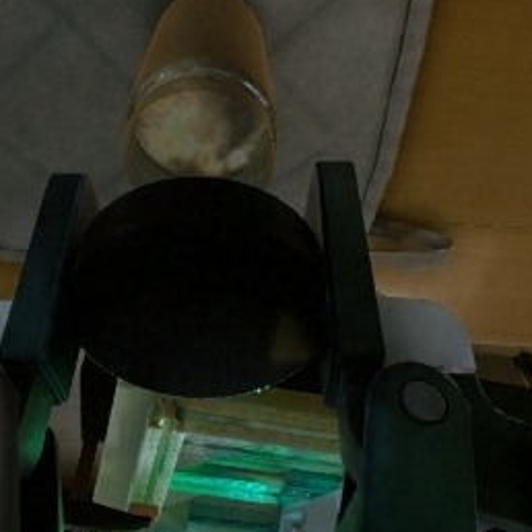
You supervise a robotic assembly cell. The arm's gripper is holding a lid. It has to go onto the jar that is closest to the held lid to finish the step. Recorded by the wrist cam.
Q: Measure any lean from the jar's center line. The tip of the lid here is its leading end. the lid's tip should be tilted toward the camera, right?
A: no
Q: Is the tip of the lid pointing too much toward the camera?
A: Yes
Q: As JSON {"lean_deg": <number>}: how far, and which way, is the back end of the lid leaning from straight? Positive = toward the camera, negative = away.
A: {"lean_deg": -3}
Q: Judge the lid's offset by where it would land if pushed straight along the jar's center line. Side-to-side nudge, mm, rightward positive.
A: -2.3 mm
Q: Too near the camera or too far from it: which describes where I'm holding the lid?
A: Too far from it.
